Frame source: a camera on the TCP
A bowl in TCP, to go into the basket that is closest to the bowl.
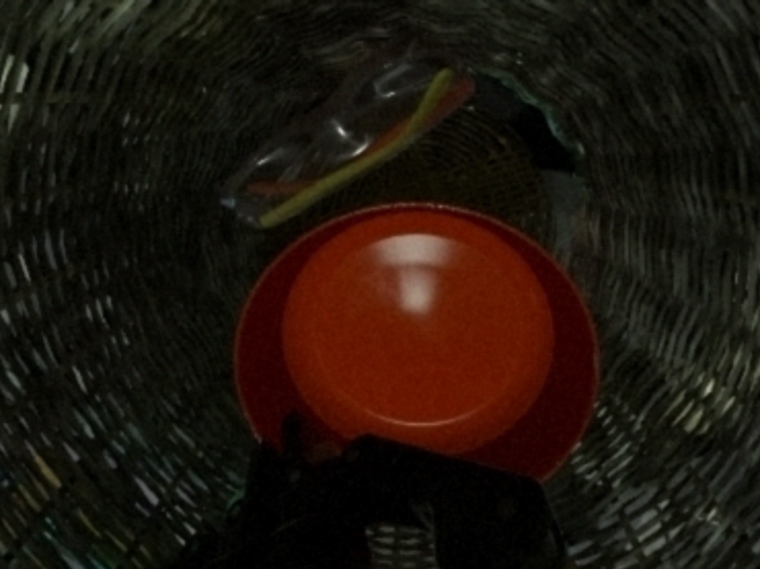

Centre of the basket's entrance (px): (415, 255)
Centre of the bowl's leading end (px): (417, 337)
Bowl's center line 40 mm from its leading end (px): (415, 392)
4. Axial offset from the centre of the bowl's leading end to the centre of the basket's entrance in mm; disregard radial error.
Can't tell exactly from this far: about 4 to 22 mm. A closer look would settle it.
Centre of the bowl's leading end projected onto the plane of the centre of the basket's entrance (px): (418, 329)
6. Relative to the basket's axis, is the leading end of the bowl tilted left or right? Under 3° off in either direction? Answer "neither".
neither
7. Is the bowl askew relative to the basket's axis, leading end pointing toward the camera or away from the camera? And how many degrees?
Away, 4°
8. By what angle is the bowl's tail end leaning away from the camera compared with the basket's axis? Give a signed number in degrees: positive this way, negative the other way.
-4
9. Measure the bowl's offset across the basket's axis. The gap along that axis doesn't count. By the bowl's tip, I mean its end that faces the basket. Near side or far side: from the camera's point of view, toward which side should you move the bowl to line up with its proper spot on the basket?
Near side
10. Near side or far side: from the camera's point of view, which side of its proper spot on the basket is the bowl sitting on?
Far side
